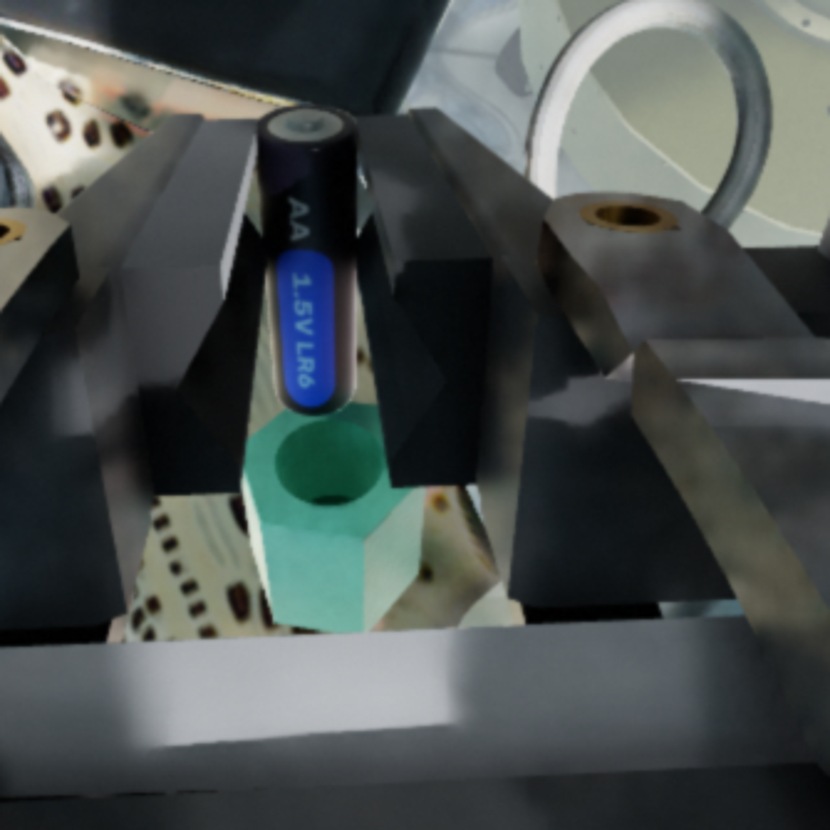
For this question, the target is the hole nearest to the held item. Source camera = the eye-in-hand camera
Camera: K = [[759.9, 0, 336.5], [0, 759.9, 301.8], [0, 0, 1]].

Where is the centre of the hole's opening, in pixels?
[329, 460]

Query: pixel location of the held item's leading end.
[315, 389]

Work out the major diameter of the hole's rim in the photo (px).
109 px

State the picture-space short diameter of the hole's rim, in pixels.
86 px

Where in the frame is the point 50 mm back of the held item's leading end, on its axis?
[305, 116]

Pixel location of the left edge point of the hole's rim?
[274, 463]

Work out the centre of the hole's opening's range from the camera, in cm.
13.2 cm

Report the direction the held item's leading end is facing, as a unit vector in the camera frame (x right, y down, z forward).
[0.01, 0.79, 0.61]

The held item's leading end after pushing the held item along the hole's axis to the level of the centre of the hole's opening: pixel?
[317, 420]

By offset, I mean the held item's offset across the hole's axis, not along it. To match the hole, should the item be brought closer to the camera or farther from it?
Closer

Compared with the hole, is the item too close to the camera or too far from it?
Too far

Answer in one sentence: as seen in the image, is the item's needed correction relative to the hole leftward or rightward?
Its needed correction is rightward.

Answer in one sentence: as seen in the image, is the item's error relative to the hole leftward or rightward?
Its error is leftward.

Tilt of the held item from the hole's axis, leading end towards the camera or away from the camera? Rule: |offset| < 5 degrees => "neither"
neither

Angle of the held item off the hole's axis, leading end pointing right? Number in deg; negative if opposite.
-1

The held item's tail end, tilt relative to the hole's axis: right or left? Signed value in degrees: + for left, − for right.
-1

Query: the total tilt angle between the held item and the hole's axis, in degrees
1 degree
